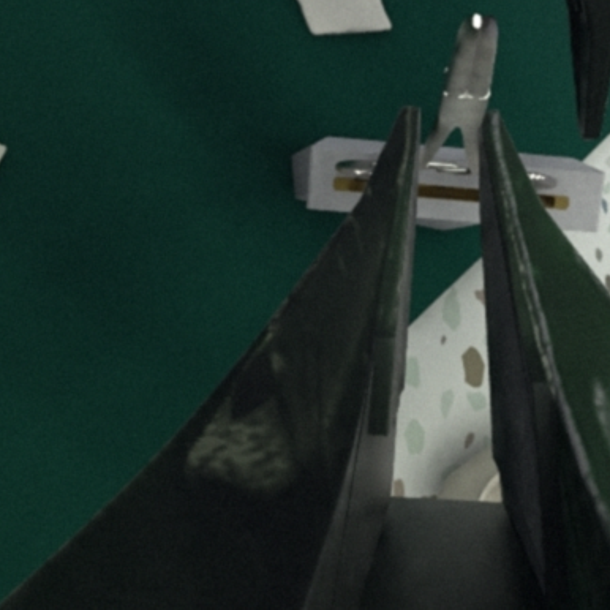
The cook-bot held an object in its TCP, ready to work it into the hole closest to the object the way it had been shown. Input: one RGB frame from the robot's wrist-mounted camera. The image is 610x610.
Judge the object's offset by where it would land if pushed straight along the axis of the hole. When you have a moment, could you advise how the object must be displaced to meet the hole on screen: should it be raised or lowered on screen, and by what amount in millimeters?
Lowered, 5.1 mm
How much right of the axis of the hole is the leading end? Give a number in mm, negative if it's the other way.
-2.7
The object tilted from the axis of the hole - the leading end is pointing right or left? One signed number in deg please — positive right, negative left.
2
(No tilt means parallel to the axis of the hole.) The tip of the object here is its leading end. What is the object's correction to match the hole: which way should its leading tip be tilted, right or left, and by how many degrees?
Left, 2 degrees
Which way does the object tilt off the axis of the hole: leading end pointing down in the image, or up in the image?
Down
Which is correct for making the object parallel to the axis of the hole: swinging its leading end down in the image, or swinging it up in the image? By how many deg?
Up, 16 degrees
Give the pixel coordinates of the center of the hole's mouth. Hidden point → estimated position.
x=451, y=193
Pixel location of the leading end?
x=444, y=180
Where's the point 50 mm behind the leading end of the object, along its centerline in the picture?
x=449, y=158
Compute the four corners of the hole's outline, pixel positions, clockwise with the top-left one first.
x=347, y=178, x=556, y=195, x=554, y=208, x=346, y=190
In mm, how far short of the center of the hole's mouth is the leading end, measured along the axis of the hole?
Hard to tell when looking along the axis: probably 0 to 13 mm. A side view would settle it.
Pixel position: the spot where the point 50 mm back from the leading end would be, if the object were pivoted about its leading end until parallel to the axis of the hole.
x=456, y=212
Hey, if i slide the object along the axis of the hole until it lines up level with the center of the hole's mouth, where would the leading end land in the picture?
x=444, y=179
